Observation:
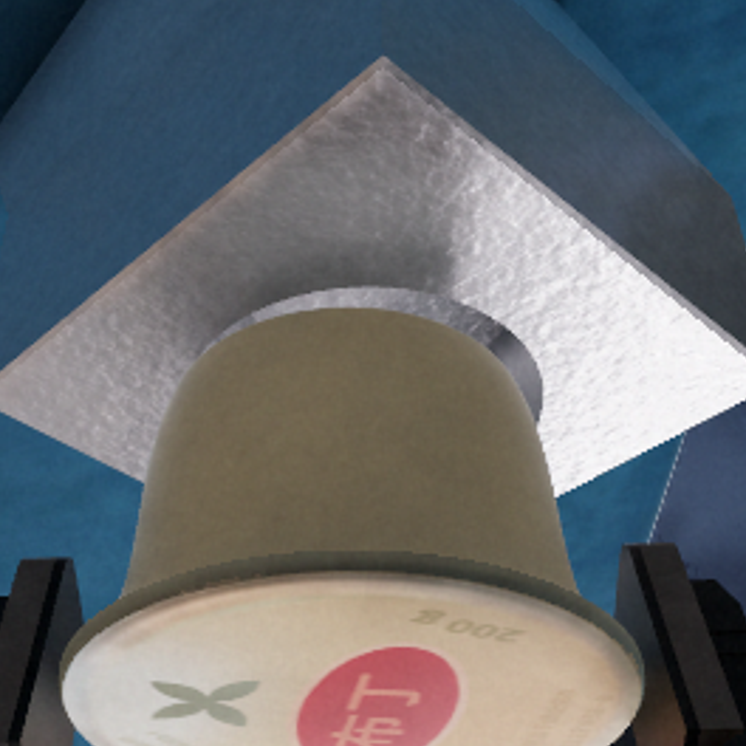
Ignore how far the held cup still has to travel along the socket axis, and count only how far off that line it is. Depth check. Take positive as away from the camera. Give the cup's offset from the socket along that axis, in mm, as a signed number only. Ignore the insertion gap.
-20.8
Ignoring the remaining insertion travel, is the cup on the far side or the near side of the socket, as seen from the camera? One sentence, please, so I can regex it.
It is on the near side.
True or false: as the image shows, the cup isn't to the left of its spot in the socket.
False
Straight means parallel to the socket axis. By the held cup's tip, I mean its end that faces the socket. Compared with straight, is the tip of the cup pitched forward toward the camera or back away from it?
The tip is pitched forward toward the camera.
